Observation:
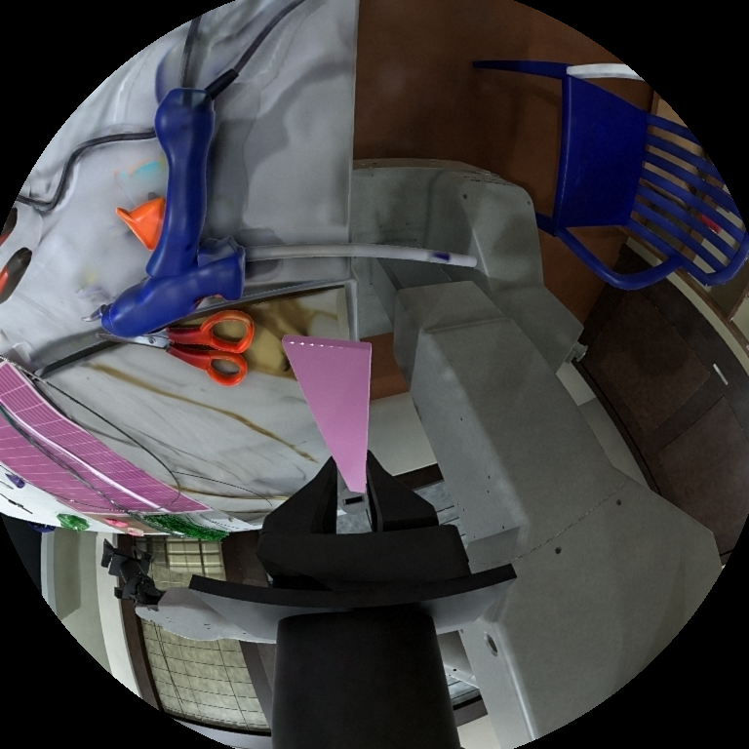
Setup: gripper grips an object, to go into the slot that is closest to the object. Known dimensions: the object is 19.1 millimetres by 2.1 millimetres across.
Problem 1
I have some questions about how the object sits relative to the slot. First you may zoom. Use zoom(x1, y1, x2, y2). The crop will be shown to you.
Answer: zoom(310, 440, 410, 540)
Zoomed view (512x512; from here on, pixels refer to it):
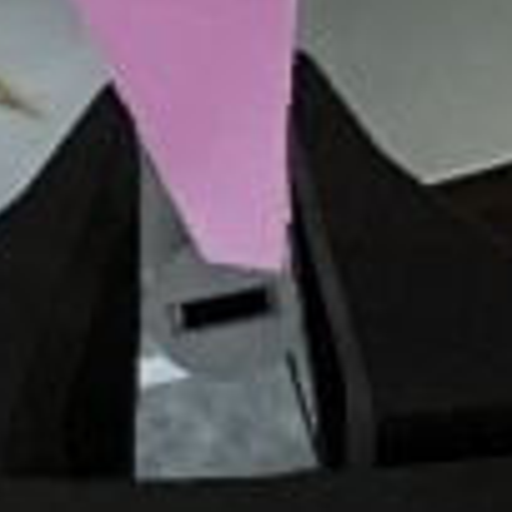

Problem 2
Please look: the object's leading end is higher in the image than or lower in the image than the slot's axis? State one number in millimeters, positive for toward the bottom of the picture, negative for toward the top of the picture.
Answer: -12.9

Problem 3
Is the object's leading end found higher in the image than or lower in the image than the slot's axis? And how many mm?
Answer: higher, 12.9 mm

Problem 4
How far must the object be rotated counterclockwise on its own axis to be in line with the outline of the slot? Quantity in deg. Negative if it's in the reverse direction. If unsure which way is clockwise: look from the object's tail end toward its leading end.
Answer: 21

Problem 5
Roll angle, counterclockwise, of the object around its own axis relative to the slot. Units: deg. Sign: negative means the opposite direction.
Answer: -21

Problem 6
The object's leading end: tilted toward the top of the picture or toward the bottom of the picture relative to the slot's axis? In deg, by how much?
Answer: down, 5°

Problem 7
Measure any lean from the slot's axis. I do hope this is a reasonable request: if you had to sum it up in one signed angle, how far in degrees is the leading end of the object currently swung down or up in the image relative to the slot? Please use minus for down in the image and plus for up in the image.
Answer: -5°

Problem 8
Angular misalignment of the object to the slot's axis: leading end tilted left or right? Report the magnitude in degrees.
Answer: right, 2°

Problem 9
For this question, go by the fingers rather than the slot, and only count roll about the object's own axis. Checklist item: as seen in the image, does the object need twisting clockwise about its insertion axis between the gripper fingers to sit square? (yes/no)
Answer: No

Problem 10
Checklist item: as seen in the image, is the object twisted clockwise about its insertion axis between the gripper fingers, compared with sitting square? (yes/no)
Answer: Yes
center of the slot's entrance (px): [224, 310]
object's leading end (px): [243, 262]
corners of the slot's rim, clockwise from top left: [174, 305], [267, 286], [274, 315], [181, 334]

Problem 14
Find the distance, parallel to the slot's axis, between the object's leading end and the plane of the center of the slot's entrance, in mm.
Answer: Unclear when looking along the axis: probably 8 to 47 mm. A side view would help.
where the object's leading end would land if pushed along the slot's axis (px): [242, 263]
